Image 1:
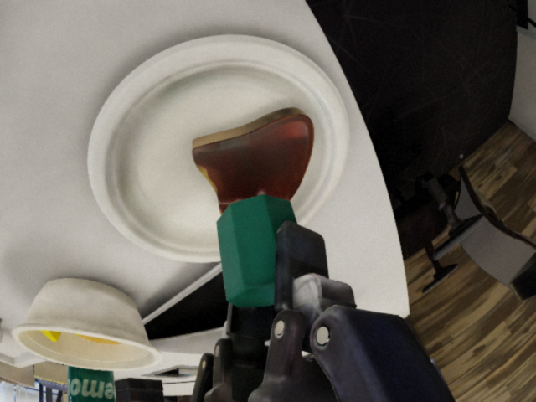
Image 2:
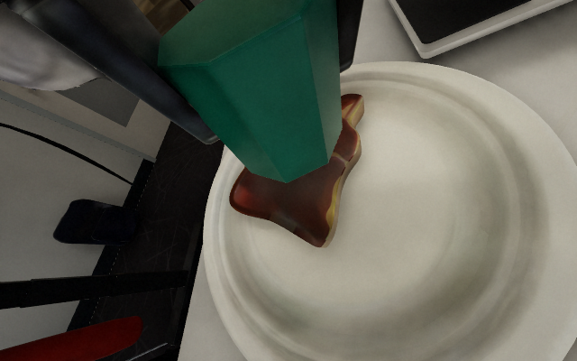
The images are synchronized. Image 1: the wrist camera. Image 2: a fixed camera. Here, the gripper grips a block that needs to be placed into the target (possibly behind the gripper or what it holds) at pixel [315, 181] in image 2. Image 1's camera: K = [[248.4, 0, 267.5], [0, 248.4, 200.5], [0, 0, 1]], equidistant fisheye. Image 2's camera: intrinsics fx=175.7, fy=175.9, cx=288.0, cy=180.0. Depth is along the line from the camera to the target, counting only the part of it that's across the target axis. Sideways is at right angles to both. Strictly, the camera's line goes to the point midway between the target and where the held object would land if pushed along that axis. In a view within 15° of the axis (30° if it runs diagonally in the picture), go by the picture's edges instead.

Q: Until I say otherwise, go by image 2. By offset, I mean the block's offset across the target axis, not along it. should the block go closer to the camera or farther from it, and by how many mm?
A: closer to the camera, 9.8 mm
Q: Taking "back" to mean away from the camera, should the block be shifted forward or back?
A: forward
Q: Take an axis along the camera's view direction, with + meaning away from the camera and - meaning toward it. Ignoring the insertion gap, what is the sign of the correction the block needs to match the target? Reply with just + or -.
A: -
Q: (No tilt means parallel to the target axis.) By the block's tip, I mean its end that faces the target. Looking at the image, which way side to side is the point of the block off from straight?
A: Left
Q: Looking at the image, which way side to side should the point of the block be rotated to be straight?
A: Right
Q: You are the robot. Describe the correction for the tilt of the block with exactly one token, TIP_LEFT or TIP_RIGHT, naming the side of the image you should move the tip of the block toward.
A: TIP_RIGHT
